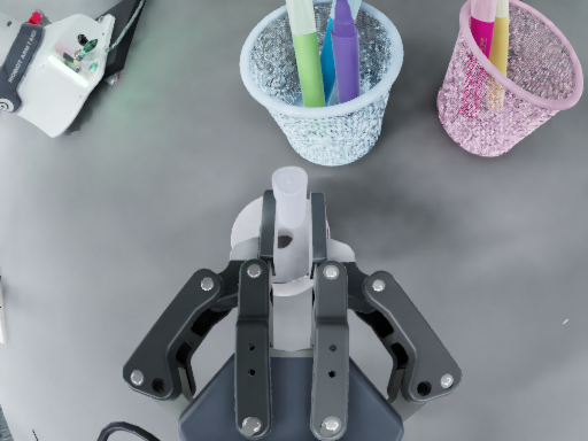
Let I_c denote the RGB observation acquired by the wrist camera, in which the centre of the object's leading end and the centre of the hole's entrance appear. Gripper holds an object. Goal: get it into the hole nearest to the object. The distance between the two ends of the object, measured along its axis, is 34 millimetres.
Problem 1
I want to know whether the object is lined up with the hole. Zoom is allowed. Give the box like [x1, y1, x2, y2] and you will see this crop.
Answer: [240, 150, 360, 270]
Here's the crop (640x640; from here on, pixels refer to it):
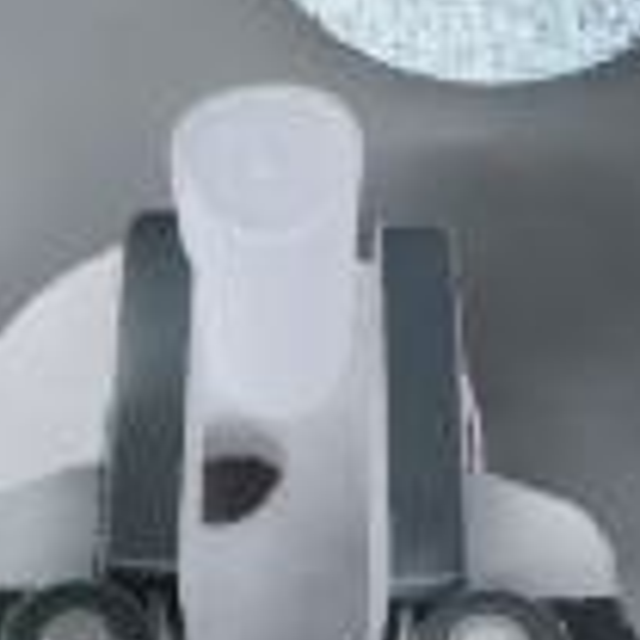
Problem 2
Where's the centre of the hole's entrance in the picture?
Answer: [213, 450]
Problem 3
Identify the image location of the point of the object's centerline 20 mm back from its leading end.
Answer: [270, 244]
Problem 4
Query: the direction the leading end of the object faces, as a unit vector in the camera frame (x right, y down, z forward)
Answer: [0.01, 0.43, 0.90]
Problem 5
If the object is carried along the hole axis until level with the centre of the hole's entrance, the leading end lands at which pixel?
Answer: [282, 432]
